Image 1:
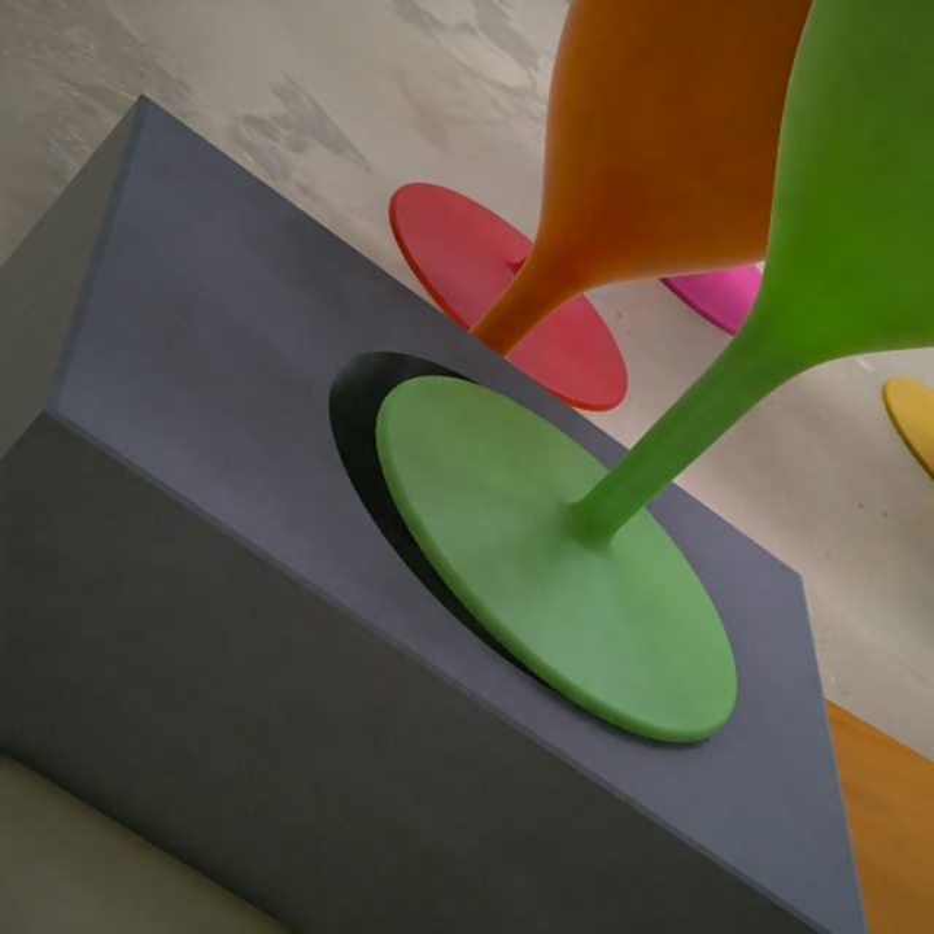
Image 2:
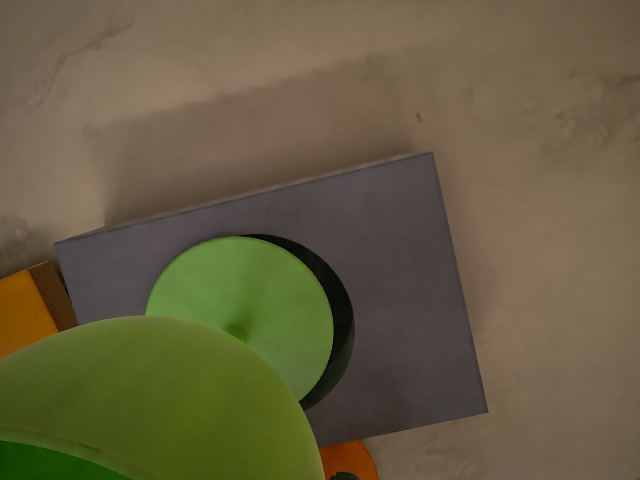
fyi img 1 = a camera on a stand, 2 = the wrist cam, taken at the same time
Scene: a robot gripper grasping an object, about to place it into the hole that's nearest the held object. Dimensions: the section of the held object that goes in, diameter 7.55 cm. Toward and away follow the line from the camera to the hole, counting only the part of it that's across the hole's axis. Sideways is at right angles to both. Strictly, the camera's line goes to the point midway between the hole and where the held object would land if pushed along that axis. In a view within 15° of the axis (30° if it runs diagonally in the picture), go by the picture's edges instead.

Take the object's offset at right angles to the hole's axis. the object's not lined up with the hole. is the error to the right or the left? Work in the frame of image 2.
to the left

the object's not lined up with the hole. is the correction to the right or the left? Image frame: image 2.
to the right
